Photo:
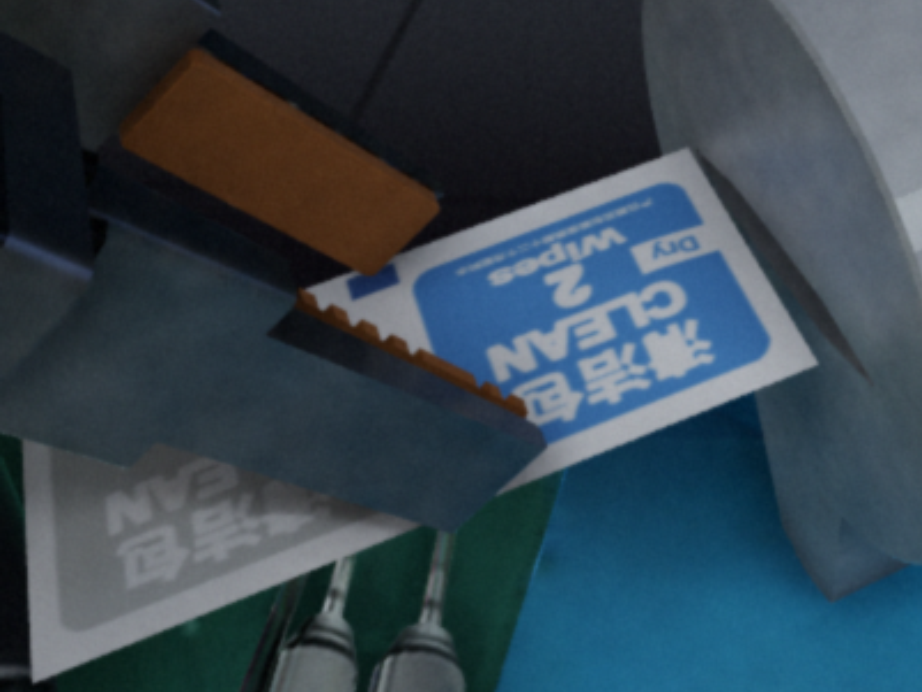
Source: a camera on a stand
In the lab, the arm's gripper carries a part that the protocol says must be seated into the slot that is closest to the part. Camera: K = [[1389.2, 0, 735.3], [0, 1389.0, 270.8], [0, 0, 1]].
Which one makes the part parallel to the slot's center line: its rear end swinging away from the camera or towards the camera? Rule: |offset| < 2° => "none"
towards
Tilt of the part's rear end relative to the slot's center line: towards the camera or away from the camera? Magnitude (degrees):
5° away
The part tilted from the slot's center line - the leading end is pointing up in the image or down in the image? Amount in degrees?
1° down
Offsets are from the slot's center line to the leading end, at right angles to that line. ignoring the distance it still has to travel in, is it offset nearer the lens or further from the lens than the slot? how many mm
further from the lens, 2 mm
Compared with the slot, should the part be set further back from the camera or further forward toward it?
Further forward
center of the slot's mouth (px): [777, 257]
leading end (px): [747, 247]
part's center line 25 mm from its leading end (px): [569, 316]
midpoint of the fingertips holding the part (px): [441, 338]
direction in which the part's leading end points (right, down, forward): [0.92, -0.36, 0.17]
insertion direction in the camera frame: [0.89, -0.37, 0.26]
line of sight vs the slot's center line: 73°
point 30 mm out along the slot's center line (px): [563, 345]
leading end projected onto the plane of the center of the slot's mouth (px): [764, 240]
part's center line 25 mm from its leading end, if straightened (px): [571, 318]
